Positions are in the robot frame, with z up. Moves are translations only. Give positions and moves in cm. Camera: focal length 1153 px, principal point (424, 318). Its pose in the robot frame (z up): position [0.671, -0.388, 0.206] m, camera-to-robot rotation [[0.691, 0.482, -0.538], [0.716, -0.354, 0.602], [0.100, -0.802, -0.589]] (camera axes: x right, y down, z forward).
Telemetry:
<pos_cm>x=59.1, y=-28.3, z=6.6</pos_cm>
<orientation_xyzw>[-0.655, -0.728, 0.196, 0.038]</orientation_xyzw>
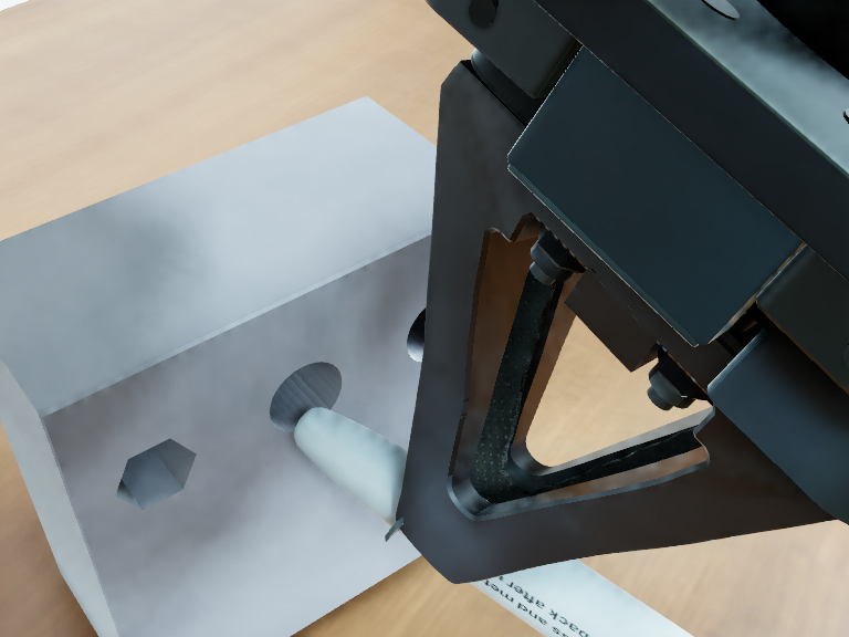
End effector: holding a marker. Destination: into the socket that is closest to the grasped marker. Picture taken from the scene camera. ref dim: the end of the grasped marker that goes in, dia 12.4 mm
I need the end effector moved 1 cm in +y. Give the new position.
x=59.1, y=-27.3, z=6.6
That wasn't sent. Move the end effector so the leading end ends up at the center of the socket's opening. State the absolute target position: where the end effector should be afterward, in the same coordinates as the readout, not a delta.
x=58.9, y=-28.1, z=6.9
